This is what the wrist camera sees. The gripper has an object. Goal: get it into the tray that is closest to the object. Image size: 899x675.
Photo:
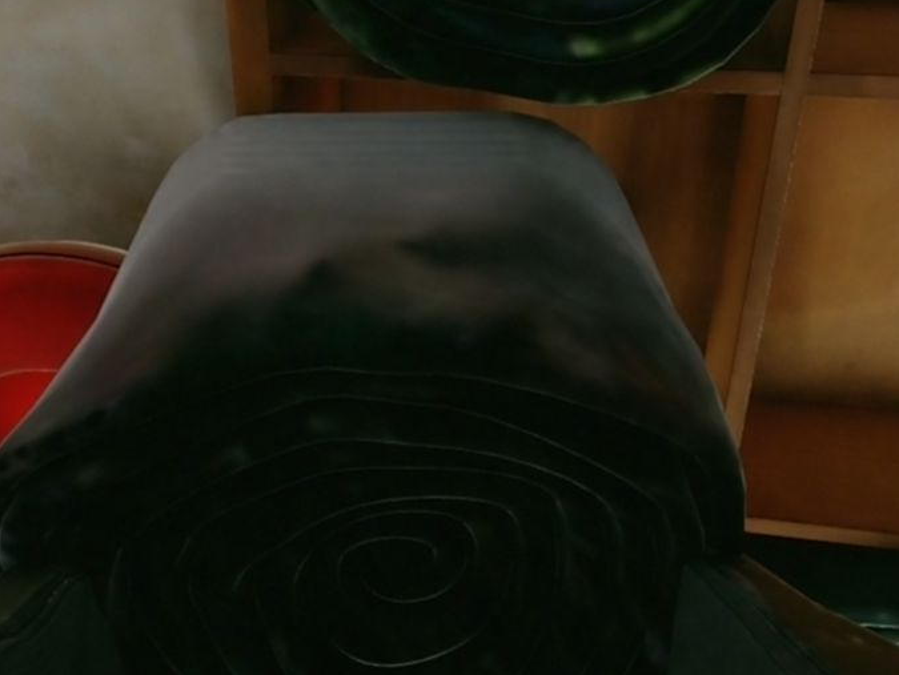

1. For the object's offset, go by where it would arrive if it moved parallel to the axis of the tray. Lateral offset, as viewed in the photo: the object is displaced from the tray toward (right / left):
Left

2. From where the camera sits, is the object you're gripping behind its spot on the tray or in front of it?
Behind

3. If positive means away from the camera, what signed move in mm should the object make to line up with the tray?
-5.1 mm

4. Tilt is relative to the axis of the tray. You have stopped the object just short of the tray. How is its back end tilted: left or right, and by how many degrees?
Right, 11°
